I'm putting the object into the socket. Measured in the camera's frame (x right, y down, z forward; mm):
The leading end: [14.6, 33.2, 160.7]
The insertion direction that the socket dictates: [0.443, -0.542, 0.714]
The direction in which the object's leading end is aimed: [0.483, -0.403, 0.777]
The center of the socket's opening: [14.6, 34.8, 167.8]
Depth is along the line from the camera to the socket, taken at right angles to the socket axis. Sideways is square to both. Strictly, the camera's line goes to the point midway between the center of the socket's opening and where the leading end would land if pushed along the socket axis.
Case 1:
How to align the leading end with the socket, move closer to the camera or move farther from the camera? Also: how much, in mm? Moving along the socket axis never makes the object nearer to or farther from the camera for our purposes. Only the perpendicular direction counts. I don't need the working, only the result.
6.0 mm farther

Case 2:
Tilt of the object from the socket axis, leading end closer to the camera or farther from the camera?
farther

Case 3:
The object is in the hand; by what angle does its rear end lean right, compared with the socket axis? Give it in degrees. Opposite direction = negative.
-5

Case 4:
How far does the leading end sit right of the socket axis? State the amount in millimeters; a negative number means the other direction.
0.5
